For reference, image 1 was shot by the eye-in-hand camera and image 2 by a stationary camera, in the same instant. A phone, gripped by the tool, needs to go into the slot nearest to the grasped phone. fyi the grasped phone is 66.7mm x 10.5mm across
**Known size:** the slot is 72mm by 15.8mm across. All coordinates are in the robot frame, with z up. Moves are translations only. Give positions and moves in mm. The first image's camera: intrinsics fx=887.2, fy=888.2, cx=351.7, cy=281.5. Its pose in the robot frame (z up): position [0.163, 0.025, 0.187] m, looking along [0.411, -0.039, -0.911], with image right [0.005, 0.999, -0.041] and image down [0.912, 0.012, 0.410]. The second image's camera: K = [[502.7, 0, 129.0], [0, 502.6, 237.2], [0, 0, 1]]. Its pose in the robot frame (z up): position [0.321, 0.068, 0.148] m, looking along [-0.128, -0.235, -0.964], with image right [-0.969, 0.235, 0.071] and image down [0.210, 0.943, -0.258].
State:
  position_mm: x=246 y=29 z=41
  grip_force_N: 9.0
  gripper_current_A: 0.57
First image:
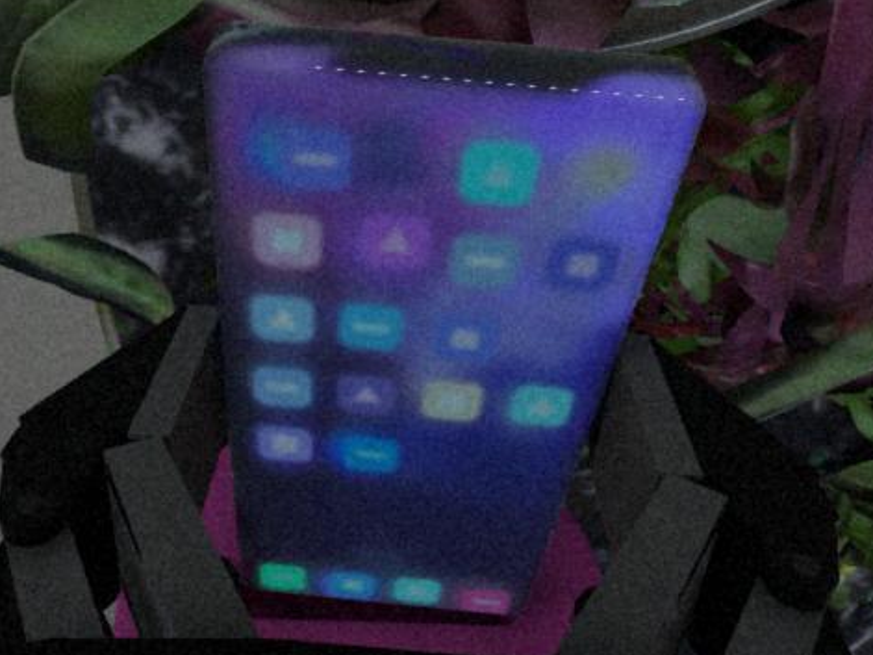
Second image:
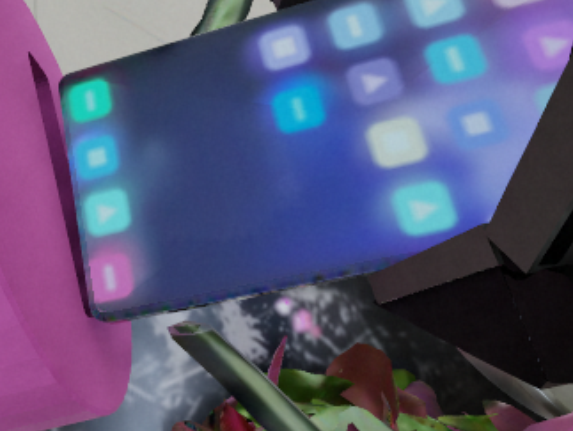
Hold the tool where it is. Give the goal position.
x=246 y=29 z=41
